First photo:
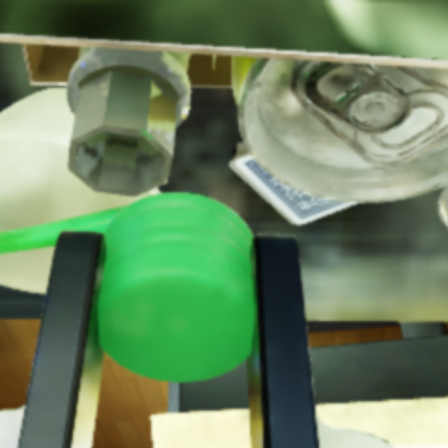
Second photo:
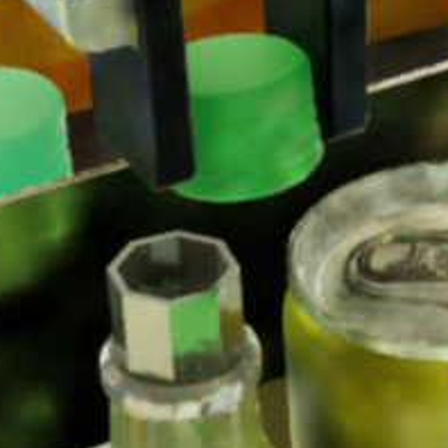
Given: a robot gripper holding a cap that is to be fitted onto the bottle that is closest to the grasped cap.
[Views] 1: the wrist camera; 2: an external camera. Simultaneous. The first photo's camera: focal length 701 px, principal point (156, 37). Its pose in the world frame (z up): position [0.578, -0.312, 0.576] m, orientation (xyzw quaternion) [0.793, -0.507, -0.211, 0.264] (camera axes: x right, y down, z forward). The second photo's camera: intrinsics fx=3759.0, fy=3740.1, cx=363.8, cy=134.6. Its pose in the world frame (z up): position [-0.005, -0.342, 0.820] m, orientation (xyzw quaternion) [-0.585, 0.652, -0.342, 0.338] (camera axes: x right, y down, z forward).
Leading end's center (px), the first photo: (179, 242)
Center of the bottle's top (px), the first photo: (119, 162)
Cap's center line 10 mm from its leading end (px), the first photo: (177, 289)
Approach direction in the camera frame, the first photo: [0.07, -0.63, 0.77]
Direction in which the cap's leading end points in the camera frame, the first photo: [0.06, -0.50, 0.86]
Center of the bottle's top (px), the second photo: (172, 267)
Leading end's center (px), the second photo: (240, 170)
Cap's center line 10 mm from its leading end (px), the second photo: (233, 111)
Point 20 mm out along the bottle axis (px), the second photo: (163, 160)
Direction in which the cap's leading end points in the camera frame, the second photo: [0.11, 0.91, 0.41]
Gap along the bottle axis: 15 mm
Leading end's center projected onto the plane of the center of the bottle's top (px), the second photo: (246, 251)
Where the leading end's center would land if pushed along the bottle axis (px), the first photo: (182, 173)
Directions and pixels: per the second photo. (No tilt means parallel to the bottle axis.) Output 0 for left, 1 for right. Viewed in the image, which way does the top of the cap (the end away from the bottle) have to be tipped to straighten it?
1
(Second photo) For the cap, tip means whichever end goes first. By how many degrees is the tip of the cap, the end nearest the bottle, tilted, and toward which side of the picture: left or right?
3° to the right
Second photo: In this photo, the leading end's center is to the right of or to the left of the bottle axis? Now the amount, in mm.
12 mm right
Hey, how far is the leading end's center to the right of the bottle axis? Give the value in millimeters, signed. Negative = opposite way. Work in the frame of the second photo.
12
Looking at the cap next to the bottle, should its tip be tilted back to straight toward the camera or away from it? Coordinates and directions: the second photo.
Its tip should be tilted back away from the camera.
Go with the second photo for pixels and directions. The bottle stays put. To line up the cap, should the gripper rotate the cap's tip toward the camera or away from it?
Rotate the tip 8° away from the camera.
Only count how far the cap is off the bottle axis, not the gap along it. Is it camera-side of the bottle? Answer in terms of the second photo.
No.
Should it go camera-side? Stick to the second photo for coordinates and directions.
Yes.
